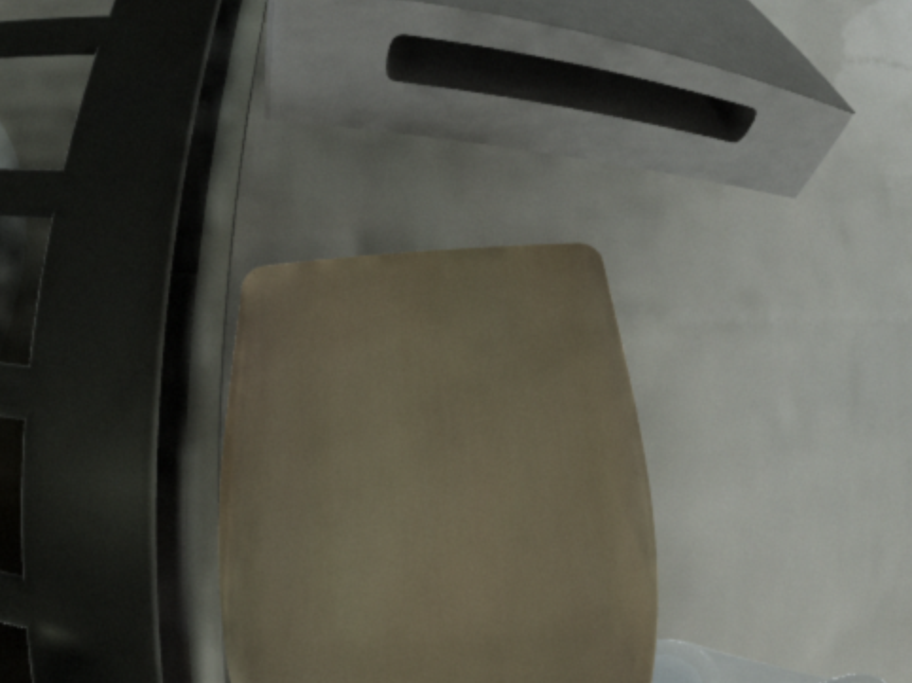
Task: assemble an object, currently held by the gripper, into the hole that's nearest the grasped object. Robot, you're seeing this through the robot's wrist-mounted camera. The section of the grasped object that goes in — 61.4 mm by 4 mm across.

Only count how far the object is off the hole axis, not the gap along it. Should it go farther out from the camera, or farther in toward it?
Farther in toward the camera, 15.3 mm.
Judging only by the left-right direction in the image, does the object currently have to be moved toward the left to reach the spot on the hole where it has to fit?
No
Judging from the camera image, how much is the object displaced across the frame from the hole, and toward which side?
33.1 mm toward the left
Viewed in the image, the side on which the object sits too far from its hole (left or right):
Left
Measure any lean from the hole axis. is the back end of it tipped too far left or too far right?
left
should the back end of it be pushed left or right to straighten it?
right
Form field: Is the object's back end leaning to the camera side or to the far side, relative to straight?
The back end leans 12° to the far side.
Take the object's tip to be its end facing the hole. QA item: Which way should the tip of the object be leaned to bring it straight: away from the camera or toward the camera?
The tip should be leaned 12° away from the camera.
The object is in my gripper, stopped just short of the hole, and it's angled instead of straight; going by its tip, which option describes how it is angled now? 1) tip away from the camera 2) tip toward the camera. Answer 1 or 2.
2
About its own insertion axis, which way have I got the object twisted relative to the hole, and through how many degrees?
Counterclockwise, through 15 degrees.
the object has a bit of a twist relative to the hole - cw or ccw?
ccw
